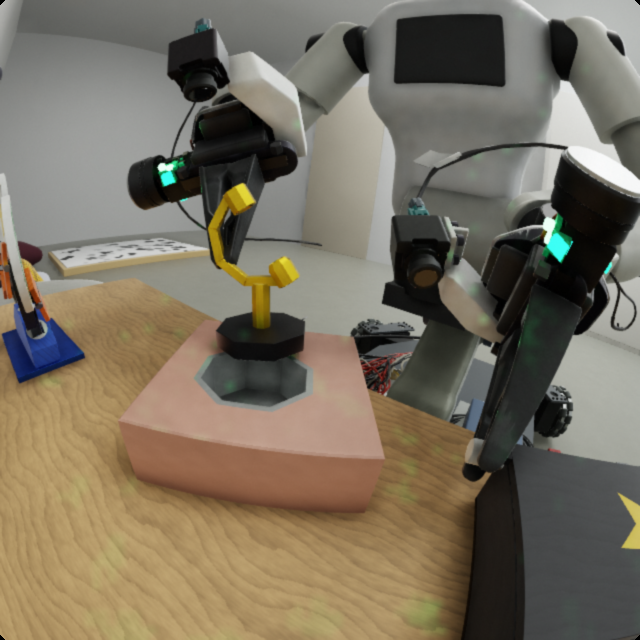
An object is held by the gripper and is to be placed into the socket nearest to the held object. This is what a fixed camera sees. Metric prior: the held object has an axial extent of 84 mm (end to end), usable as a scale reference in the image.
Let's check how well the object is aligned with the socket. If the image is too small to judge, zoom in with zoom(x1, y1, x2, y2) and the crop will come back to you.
zoom(60, 120, 400, 460)
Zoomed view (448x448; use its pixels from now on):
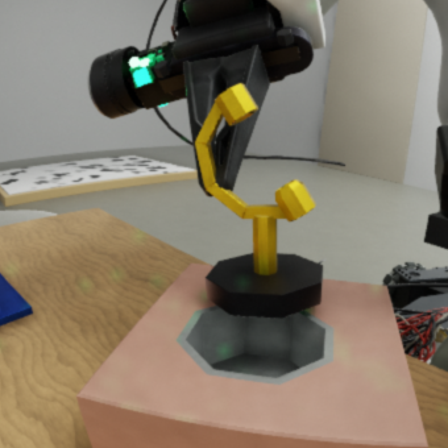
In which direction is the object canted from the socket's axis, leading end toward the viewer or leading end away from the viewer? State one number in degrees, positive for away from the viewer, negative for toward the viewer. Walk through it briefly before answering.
If it were straight, the object would be seen about 65° from end-on
It's seen about 66° from end-on
Its back end leans 66 - 65 = 1° away from the viewer, so its leading end points toward the viewer
Final answer: -1
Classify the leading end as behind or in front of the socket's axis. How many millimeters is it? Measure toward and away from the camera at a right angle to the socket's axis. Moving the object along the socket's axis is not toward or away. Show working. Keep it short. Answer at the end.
Leading end at (266, 293), socket at (257, 334)
Gap along the axis ≈ 1.8 mm
Pushed straight in, it lands at (266, 297)
Its miss has a component of 37.7 px away from the viewer
Scale that way ≈ 1.23 px/mm
Offset = 37.7 / 1.23 = 30.7 mm
Final answer: 30.7 mm behind
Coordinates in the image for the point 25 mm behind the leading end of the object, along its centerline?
(265, 235)
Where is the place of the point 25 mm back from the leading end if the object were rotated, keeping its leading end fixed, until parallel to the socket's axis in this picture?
(270, 235)
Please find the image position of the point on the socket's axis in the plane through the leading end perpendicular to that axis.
(258, 330)
